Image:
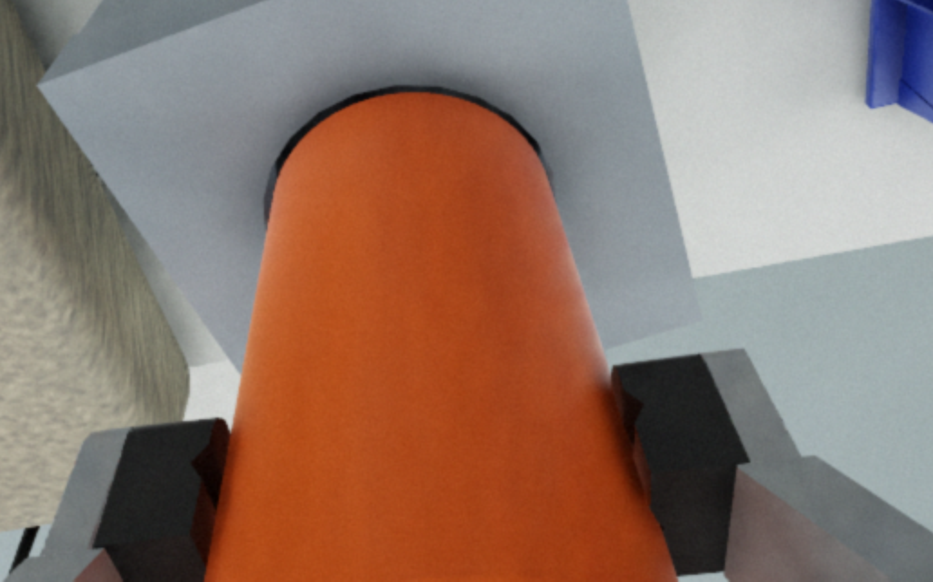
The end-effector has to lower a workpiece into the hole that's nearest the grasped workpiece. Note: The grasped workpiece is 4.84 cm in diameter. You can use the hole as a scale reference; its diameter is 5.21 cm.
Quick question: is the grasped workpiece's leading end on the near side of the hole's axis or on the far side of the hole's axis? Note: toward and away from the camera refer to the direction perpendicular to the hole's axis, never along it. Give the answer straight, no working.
Near side
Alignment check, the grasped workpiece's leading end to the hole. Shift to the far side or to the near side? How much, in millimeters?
3 mm to the far side
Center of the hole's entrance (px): (412, 218)
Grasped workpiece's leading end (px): (413, 216)
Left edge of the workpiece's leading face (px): (273, 225)
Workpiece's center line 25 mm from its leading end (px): (419, 308)
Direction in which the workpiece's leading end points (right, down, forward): [-0.08, -0.56, 0.83]
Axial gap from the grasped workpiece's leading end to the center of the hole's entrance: 4 mm
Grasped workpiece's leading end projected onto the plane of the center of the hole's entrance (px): (412, 205)
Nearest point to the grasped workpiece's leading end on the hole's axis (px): (412, 229)
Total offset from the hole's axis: 3 mm
